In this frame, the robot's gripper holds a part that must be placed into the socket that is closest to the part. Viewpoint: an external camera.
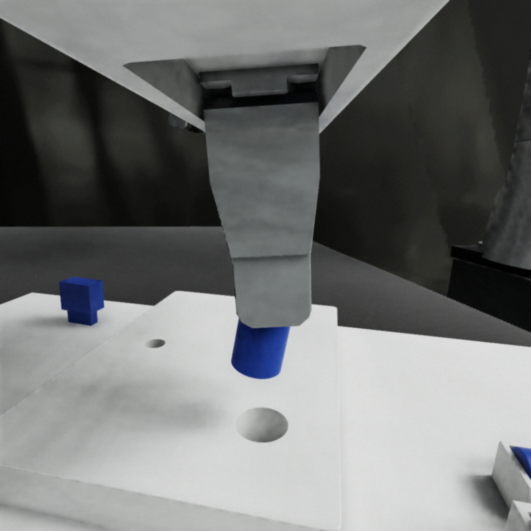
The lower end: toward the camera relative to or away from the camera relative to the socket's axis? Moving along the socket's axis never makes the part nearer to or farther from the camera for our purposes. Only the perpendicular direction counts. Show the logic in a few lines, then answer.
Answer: Lower end at (255, 365), socket at (261, 423)
Gap along the axis ≈ 18.9 mm
Pushed straight in, it lands at (253, 418)
Its miss has a component of 5.0 px away from the camera
Scale that way ≈ 2.02 px/mm
Offset = 5.0 / 2.02 = 2.5 mm
So: Away

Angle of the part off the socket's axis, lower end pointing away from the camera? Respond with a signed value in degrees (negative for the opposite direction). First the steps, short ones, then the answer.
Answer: Lower end at (255, 365)
10 mm back along its center line: (261, 336)
If it were straight, that would be at (257, 336)
The difference has a component of 0.1 px toward the camera
At about 1.4 px/mm, that's 0.1 / 1.4 = 0.1 mm
Its top leans asin(0.1 / 10) = 1° that way, so its lower end points away from the camera
So: 1

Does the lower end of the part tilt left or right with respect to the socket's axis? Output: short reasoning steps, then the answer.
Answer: Lower end at (255, 365)
10 mm back along its center line: (261, 336)
If it were straight, that would be at (257, 336)
The difference has a component of 4.6 px right
At about 3.26 px/mm, that's 4.6 / 3.26 = 1.4 mm
Its top leans asin(1.4 / 10) = 8° that way, so its lower end points left
So: Left

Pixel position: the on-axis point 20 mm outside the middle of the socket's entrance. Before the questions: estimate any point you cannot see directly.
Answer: (264, 366)

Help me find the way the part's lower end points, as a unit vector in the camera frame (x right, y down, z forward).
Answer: [-0.18, 0.95, 0.24]

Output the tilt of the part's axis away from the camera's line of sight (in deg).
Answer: 61 degrees

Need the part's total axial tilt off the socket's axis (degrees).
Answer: 8 degrees
